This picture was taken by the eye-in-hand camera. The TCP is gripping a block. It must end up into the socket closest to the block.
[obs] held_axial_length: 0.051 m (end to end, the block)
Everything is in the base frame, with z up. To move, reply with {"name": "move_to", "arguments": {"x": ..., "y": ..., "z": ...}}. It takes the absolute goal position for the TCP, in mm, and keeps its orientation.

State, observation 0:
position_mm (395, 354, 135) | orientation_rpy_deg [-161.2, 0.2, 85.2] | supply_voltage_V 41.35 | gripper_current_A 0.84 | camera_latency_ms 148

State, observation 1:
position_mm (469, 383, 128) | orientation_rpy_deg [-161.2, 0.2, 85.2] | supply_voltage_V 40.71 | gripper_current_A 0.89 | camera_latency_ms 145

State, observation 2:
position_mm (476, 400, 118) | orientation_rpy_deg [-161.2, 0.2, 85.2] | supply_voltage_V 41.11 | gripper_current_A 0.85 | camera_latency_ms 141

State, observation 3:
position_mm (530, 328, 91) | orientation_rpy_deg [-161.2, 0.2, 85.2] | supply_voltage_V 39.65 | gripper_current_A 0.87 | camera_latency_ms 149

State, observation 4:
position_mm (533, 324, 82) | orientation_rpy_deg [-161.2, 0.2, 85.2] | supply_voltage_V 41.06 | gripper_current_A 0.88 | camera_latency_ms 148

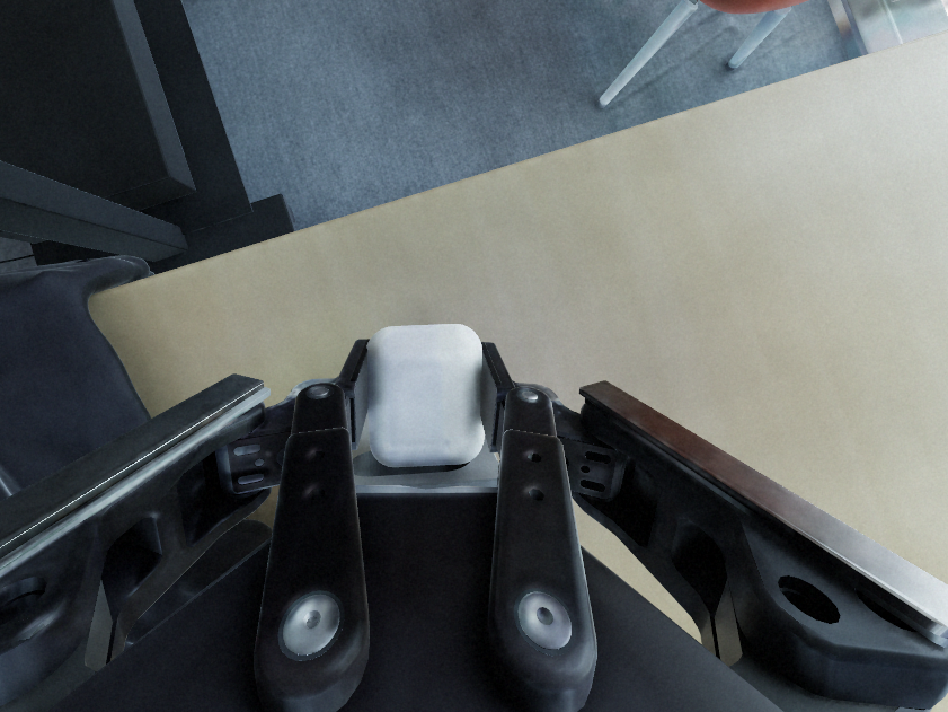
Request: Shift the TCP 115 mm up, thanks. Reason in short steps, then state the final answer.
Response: Now at (533, 324, 82)
Move by (0, 0, 115)
x: 533 + 0 = 533
y: 324 + 0 = 324
z: 82 + 115 = 197
Answer: {"name": "move_to", "arguments": {"x": 533, "y": 324, "z": 197}}
